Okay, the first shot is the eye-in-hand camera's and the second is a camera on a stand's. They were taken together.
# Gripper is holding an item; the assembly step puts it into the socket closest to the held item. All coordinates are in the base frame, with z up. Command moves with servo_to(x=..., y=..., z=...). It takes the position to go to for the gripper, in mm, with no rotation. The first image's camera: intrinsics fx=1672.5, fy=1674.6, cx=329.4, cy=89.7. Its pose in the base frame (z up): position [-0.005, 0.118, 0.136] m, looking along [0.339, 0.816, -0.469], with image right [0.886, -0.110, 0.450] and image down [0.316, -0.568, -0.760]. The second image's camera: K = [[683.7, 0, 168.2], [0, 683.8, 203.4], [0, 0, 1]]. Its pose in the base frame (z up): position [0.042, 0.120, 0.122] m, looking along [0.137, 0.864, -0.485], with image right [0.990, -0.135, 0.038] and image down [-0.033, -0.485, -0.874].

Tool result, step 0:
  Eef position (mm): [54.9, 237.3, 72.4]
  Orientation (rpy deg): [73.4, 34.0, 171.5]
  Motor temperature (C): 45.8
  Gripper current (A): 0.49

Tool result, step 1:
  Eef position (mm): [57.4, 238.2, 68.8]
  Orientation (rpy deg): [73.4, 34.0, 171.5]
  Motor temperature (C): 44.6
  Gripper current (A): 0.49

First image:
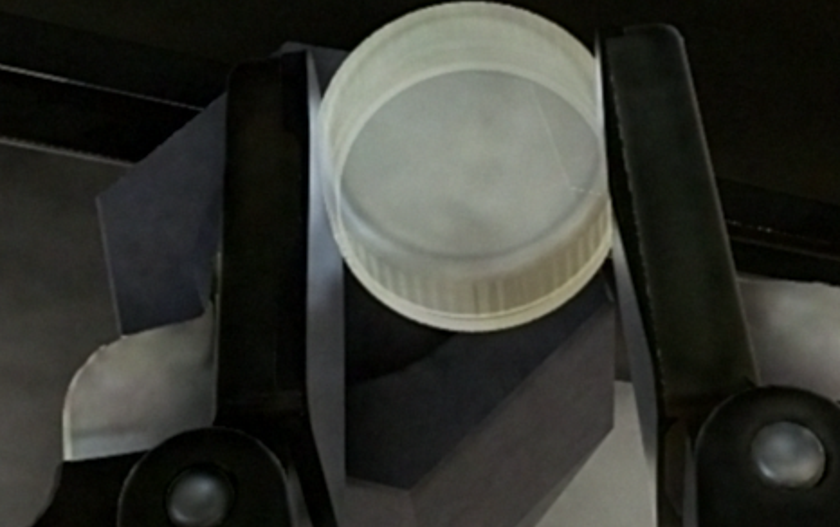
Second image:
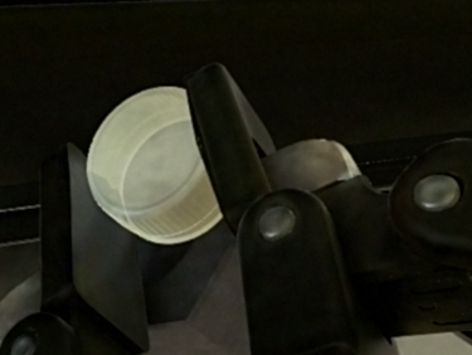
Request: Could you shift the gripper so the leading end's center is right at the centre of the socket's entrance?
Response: servo_to(x=50.3, y=240.9, z=56.8)
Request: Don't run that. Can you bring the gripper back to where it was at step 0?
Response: servo_to(x=54.9, y=237.3, z=72.4)
